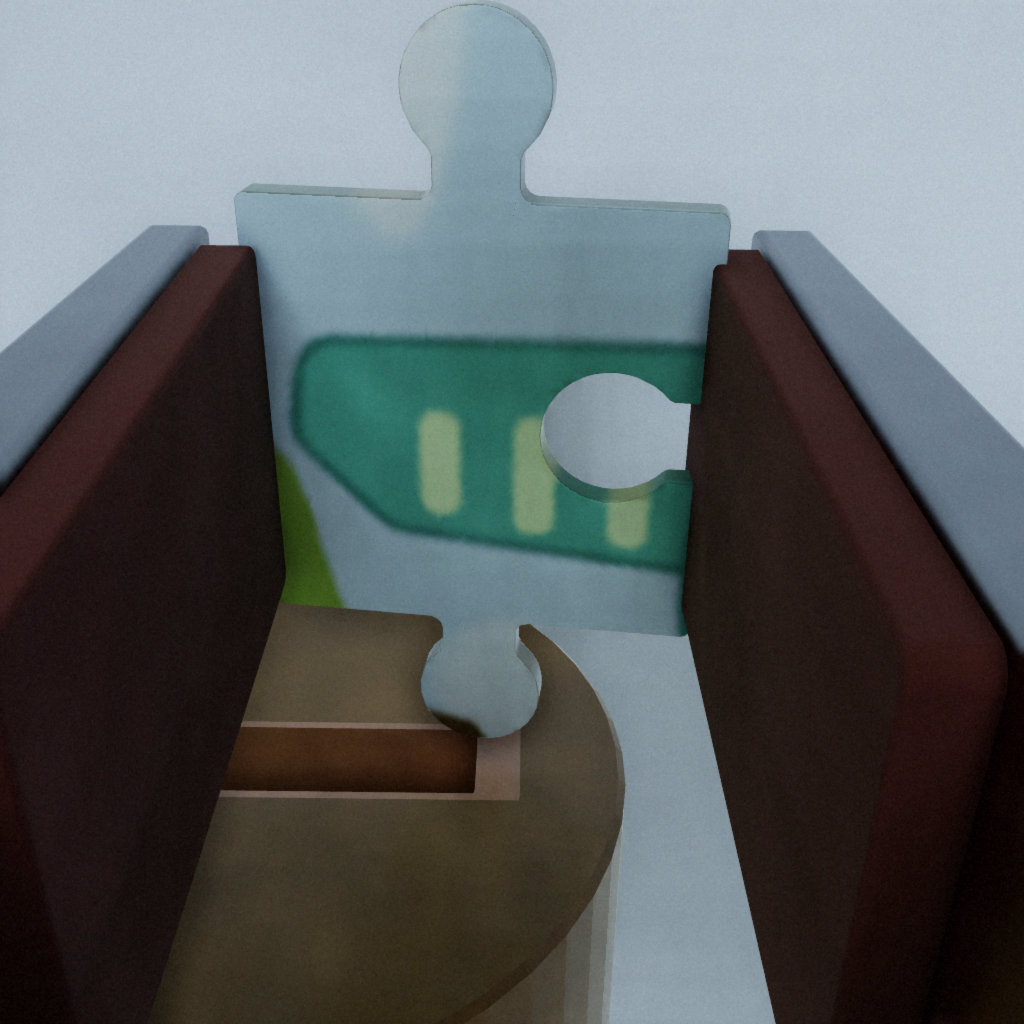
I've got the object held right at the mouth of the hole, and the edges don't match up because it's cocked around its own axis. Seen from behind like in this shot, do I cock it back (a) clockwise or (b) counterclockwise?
b
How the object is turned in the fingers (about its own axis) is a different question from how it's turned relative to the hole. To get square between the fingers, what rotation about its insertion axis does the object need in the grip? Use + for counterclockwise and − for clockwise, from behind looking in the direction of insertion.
8°
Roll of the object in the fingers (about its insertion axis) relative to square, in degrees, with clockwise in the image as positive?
8°
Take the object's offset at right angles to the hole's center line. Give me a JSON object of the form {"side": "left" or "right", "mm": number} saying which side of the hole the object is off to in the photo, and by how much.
{"side": "right", "mm": 17}
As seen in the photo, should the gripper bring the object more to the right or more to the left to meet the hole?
It should bring it more to the left.
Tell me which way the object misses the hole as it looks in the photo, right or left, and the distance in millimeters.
Right, 17 millimeters
